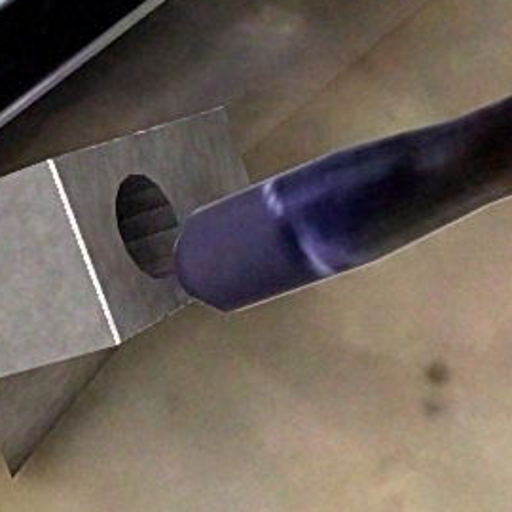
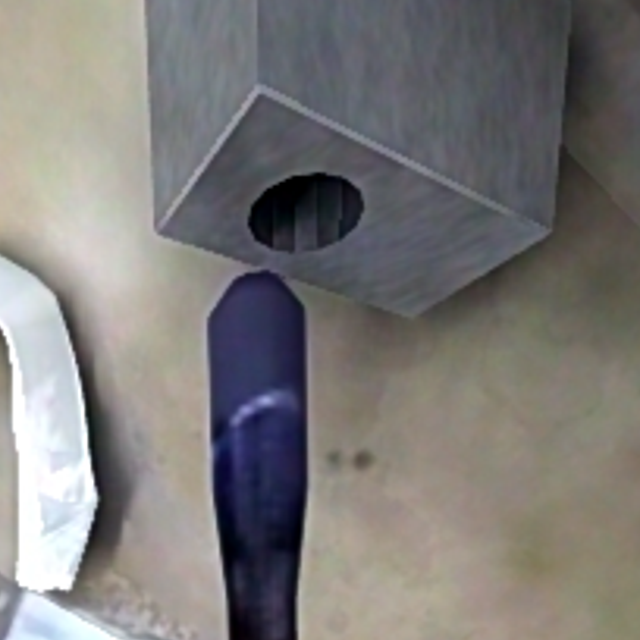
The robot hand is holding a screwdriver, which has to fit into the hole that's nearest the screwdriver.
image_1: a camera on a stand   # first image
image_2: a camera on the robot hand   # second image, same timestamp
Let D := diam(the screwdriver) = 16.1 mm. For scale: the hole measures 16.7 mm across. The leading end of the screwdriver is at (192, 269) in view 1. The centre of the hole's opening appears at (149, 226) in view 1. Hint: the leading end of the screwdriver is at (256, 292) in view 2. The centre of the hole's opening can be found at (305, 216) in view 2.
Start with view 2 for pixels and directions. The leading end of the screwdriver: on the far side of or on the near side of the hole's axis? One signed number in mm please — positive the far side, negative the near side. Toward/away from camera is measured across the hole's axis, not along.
+4.4
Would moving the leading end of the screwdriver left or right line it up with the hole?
right
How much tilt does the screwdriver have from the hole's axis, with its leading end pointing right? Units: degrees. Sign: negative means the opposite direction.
0
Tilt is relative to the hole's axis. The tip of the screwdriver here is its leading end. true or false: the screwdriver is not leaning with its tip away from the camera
false
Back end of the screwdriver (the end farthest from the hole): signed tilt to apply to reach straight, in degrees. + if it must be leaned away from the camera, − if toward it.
4°
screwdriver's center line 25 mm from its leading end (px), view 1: (335, 215)
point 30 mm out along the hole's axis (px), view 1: (322, 169)
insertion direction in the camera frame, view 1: [-0.84, 0.23, 0.49]
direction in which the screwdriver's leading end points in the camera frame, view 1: [-0.80, 0.27, 0.53]
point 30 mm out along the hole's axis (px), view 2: (303, 446)
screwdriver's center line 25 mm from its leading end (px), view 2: (258, 465)
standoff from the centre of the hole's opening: 6.6 mm
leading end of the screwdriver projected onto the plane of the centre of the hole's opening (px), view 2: (256, 241)
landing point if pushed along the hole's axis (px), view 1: (156, 280)
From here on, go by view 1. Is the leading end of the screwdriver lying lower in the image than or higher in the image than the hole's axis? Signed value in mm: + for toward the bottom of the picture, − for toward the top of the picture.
+8.1
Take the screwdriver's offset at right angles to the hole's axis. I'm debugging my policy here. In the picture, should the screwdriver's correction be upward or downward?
Upward
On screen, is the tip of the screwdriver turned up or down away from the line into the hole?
down
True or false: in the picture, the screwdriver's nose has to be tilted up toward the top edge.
True
